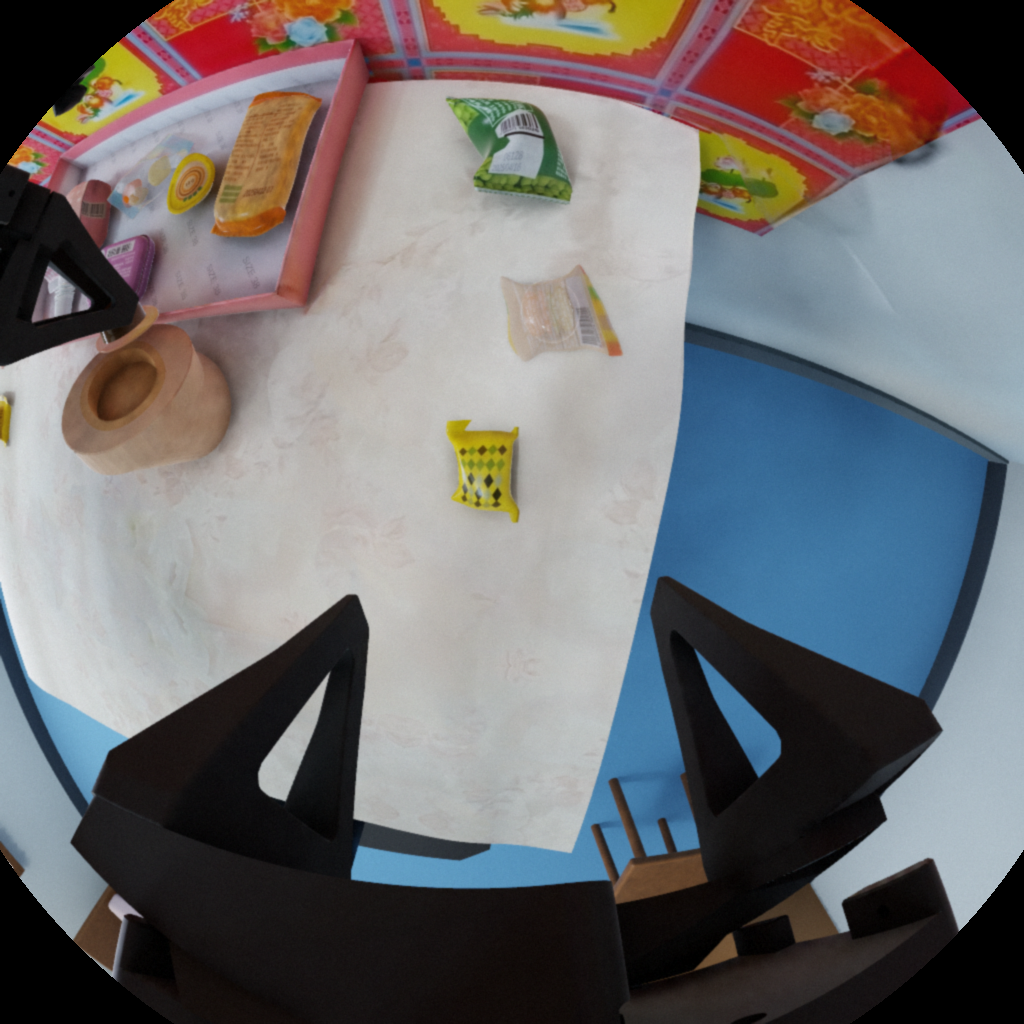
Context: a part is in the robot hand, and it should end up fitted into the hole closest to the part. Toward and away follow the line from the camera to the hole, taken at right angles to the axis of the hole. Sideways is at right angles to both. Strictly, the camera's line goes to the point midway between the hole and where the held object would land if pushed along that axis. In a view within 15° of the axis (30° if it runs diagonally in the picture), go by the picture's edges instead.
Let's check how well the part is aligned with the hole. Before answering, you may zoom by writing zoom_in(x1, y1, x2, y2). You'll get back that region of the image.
zoom_in(20, 190, 280, 450)
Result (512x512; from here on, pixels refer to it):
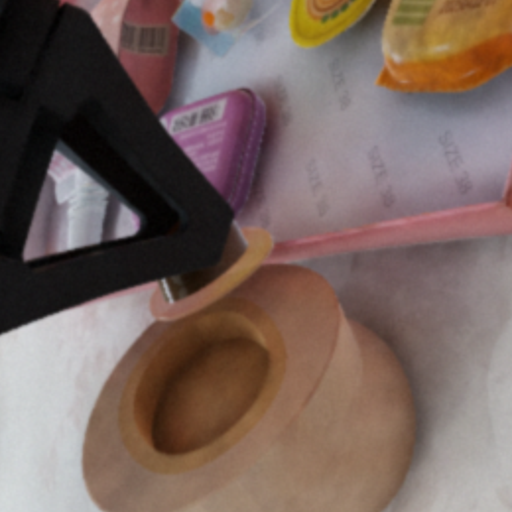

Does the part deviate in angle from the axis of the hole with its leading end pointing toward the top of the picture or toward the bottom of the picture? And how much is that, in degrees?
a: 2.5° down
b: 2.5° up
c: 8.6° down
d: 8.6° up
a

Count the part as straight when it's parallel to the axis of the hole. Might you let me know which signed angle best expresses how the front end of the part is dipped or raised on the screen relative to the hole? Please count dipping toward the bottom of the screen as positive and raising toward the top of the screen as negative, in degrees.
+2.5°
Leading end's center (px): (212, 271)

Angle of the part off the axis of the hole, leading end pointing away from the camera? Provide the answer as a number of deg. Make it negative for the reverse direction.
-12.7

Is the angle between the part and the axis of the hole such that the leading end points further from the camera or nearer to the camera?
Nearer
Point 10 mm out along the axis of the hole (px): (184, 351)
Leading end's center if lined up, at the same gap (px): (183, 350)
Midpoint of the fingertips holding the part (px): (204, 237)
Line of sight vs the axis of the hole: 55.6°
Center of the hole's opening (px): (200, 377)

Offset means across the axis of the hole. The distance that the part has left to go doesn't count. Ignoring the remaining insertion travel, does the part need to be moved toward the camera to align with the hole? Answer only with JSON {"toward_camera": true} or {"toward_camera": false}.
{"toward_camera": true}

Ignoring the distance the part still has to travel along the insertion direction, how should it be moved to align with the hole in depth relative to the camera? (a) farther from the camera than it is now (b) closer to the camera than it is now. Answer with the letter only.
b
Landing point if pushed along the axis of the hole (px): (226, 298)

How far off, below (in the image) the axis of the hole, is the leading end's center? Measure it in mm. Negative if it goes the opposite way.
-16.8
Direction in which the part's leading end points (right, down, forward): [-0.08, 0.57, 0.82]
